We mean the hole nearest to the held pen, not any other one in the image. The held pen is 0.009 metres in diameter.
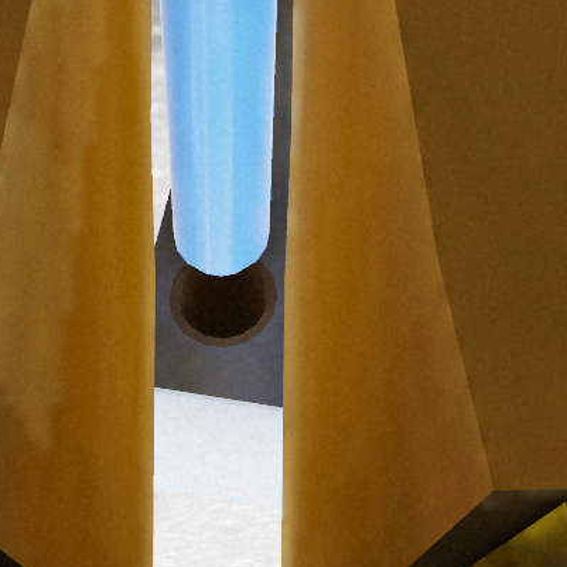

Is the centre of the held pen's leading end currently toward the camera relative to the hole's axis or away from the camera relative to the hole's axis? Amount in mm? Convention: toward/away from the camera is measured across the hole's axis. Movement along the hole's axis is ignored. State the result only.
4 mm toward
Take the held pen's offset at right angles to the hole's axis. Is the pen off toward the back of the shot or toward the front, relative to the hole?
Toward the front
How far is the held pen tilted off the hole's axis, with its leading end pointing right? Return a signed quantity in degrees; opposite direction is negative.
-0.6
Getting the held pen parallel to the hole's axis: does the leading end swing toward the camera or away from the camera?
away
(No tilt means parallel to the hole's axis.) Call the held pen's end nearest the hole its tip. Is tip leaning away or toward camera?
toward
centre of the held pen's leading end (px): [221, 245]
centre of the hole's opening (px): [223, 296]
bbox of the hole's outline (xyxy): [179, 257, 267, 337]
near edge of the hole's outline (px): [224, 338]
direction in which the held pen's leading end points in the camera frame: [-0.05, 0.73, 0.68]
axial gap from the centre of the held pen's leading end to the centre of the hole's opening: 18 mm
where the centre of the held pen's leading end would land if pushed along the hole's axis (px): [224, 329]
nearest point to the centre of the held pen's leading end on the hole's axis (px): [220, 210]
